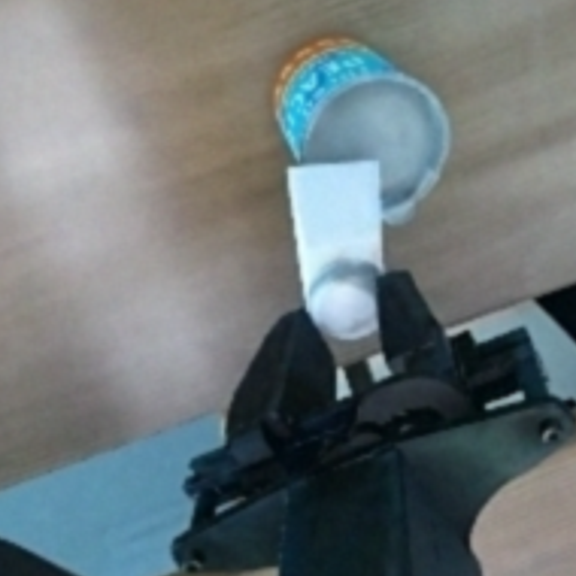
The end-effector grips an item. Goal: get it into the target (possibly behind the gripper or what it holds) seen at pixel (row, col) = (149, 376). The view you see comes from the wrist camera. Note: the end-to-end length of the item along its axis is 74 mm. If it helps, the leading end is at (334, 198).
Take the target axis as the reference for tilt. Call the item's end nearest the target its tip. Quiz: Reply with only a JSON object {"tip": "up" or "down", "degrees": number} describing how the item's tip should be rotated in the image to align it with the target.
{"tip": "down", "degrees": 2.0}
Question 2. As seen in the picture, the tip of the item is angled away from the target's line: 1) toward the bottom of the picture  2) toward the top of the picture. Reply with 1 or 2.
2
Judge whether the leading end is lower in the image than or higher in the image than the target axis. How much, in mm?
lower, 17.9 mm
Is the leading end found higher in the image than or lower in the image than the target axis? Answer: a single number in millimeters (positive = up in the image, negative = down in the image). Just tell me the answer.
-17.9
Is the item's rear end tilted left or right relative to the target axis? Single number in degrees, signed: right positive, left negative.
-9.4
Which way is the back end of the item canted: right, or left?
It's canted left.
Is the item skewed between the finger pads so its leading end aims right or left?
left
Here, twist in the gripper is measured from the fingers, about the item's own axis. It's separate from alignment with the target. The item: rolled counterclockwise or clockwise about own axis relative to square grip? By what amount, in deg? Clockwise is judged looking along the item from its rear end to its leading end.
clockwise, 25.2°
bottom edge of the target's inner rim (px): (375, 213)
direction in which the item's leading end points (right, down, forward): [-0.09, -0.44, 0.90]
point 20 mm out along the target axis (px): (391, 168)
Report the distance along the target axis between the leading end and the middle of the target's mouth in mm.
Can't tell exactly from this far: probably 2 to 29 mm. A closer look would help.
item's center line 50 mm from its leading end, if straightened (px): (368, 260)
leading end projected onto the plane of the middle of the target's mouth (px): (332, 193)
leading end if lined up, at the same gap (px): (380, 154)
